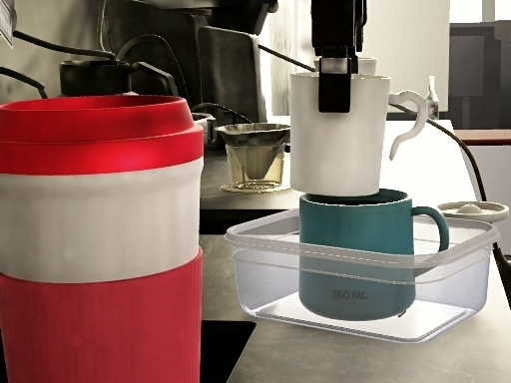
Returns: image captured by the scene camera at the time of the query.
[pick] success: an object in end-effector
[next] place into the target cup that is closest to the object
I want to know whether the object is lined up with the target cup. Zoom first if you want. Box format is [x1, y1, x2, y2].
[220, 10, 510, 300]
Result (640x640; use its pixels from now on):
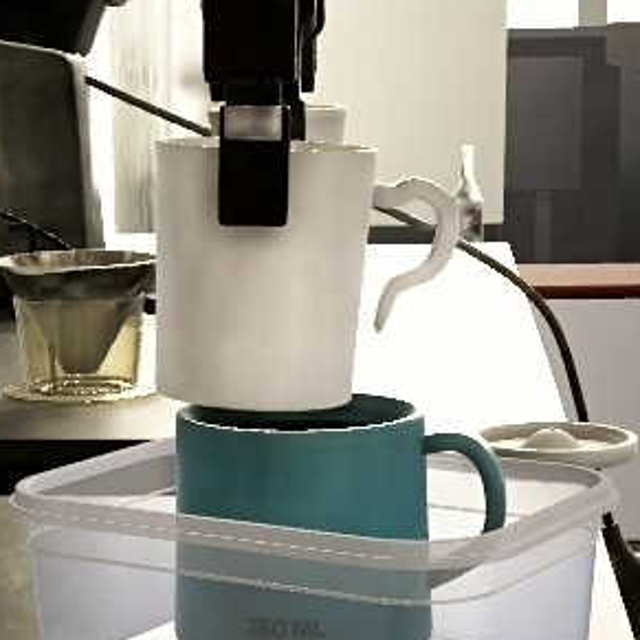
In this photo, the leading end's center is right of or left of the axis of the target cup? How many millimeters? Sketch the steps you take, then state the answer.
Leading end at [252, 394], target cup at [299, 409]
Gap along the axis ≈ 4.3 mm
Pushed straight in, it lands at [252, 407]
Its miss has a component of 46.9 px left
Scale that way ≈ 3.04 px/mm
Offset = 46.9 / 3.04 = 15.4 mm
Final answer: Left, 15.4 mm
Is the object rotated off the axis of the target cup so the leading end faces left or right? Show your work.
Leading end at [252, 394]
50 mm back along its center line: [260, 244]
If it were straight, that would be at [249, 244]
The difference has a component of 10.8 px right
At about 3.06 px/mm, that's 10.8 / 3.06 = 3.5 mm
Its tail end leans asin(3.5 / 50) = 4° that way, so its leading end points left
Final answer: Left
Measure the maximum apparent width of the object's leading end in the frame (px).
196 px
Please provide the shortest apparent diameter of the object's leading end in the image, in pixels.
32 px
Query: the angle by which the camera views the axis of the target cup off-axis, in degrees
80 deg
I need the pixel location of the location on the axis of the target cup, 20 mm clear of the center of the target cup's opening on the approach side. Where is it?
[298, 349]
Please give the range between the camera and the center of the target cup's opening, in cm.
72.4 cm
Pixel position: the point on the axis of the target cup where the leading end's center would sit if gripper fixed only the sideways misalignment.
[299, 397]
